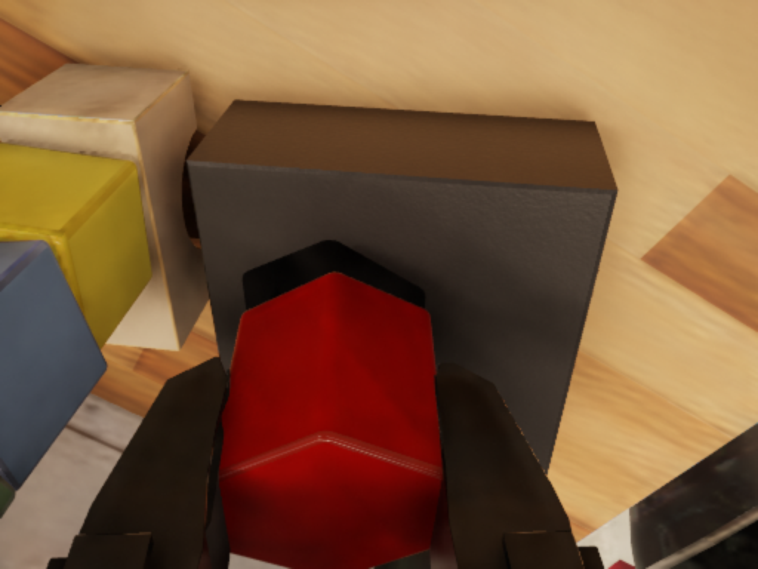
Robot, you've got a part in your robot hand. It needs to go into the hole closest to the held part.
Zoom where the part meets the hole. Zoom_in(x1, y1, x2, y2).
zoom_in(100, 110, 500, 510)
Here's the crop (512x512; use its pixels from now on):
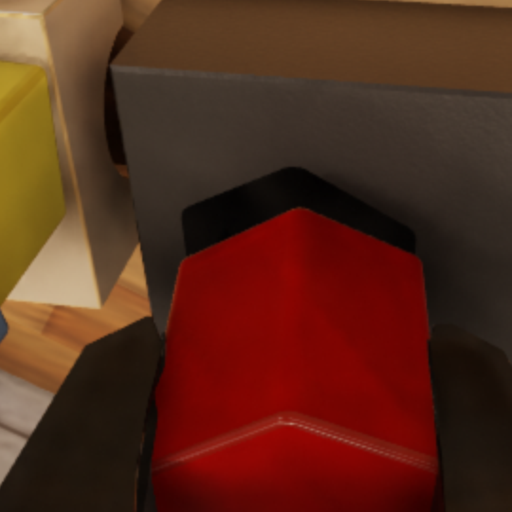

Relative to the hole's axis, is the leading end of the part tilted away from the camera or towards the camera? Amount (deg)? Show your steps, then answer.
If it were straight, the part would be seen about 43° from end-on
It's seen about 45° from end-on
Its rear end leans 45 - 43 = 2° away from the camera, so its leading end points towards the camera
=> Towards, 2 deg

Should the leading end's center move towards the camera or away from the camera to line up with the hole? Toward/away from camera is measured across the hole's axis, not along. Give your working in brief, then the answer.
Leading end at (303, 305), hole at (298, 273)
Gap along the axis ≈ 9.0 mm
Pushed straight in, it lands at (312, 271)
Its miss has a component of 5.4 px towards the camera
Scale that way ≈ 4.41 px/mm
Offset = 5.4 / 4.41 = 1.2 mm
=> Away

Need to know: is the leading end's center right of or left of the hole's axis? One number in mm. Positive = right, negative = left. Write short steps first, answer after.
Leading end at (303, 305), hole at (298, 273)
Gap along the axis ≈ 9.0 mm
Pushed straight in, it lands at (312, 271)
Its miss has a component of 12.5 px right
Scale that way ≈ 5.8 px/mm
Offset = 12.5 / 5.8 = 2.2 mm
=> 2.2

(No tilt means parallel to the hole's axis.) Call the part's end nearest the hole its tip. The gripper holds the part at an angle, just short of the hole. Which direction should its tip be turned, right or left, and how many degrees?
Right, 10 degrees

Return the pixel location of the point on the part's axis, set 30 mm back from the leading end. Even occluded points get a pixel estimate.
(303, 460)

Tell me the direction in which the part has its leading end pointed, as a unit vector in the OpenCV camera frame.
[-0.05, -0.64, 0.77]

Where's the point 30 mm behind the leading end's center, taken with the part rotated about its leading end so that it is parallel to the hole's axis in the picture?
(265, 451)
